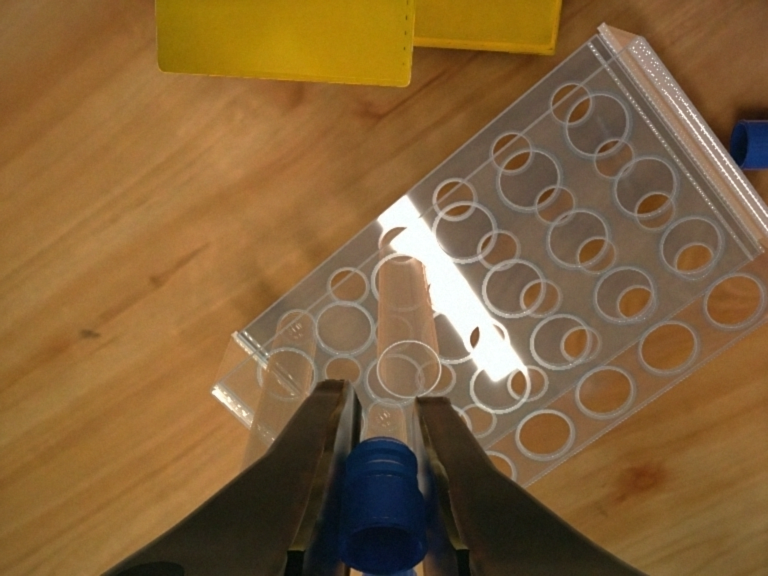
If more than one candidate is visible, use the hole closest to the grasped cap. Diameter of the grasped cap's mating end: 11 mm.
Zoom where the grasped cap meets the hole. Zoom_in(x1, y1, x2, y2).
zoom_in(230, 276, 530, 576)
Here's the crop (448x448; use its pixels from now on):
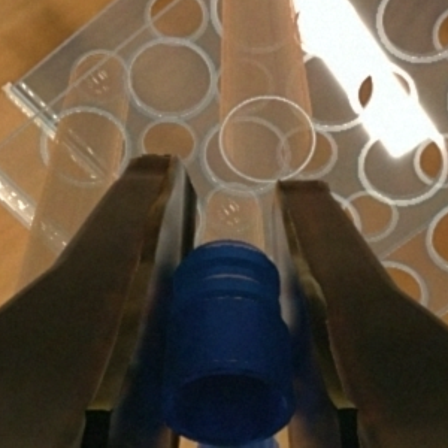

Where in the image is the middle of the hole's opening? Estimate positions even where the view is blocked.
(267, 139)

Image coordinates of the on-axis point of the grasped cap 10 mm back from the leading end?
(226, 349)

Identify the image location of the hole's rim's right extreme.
(313, 138)

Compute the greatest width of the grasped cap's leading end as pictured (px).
105

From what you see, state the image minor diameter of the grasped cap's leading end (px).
67

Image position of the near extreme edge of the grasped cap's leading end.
(225, 233)

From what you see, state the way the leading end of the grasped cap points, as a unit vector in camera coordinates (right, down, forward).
[0.00, -0.64, 0.77]

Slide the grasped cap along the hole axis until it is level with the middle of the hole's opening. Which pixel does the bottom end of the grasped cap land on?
(228, 140)

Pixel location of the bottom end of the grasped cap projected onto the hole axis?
(273, 267)

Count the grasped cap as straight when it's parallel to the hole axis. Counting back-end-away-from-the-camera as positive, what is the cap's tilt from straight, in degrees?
17.4 degrees

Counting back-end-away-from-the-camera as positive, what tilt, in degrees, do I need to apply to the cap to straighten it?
-17.4 degrees
